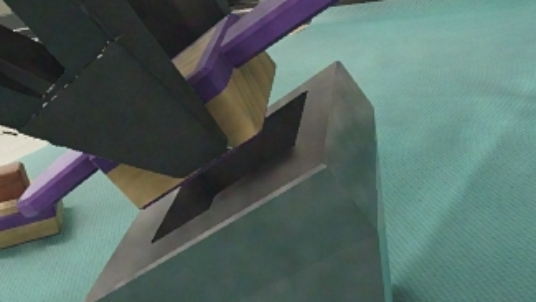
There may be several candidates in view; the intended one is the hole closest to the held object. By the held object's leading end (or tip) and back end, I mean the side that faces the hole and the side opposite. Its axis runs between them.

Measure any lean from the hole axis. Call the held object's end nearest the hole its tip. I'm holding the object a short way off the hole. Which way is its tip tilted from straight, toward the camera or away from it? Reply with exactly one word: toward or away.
away
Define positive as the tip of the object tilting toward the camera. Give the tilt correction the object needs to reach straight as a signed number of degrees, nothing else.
5
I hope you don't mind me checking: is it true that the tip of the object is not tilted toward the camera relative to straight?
Yes
